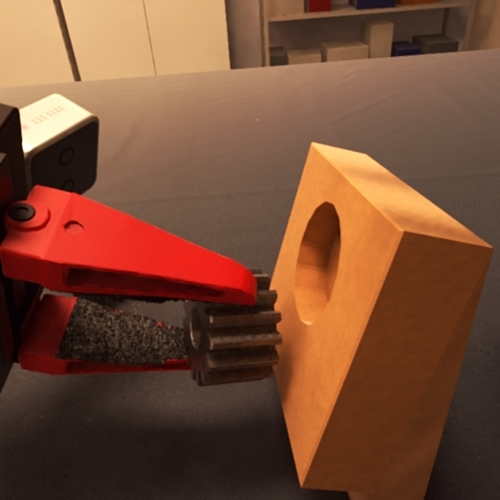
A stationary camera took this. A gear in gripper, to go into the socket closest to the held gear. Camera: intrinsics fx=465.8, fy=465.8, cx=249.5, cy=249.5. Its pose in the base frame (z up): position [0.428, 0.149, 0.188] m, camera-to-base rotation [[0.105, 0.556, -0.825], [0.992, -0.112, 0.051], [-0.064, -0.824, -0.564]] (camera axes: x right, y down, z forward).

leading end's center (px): (260, 323)
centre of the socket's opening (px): (315, 262)
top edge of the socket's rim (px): (323, 201)
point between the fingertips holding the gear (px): (234, 333)
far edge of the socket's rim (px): (296, 263)
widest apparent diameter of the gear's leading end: 111 px
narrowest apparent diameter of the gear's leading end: 41 px
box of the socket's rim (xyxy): [294, 201, 340, 324]
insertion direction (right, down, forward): [0.97, 0.17, 0.19]
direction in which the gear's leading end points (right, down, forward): [0.93, 0.00, 0.36]

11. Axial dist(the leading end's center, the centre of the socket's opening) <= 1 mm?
no
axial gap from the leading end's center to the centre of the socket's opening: 12.0 mm
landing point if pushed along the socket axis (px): (289, 327)
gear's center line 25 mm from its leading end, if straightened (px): (195, 313)

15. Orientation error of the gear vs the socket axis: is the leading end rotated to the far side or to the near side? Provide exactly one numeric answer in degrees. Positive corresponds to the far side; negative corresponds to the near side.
9

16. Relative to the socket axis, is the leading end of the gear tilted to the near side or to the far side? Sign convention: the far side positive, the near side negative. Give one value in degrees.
9

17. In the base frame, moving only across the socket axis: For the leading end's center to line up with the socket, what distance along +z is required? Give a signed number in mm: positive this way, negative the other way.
29.6

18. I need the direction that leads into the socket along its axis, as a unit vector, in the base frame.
[0.04, 0.95, -0.31]

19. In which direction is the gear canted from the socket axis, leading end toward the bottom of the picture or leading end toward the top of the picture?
up

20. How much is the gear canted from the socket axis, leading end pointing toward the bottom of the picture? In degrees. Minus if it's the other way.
-10

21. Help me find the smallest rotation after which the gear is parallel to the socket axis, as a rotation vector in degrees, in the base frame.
[-3, -4, -13]

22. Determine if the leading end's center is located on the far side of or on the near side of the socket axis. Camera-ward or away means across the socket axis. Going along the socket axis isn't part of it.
far side
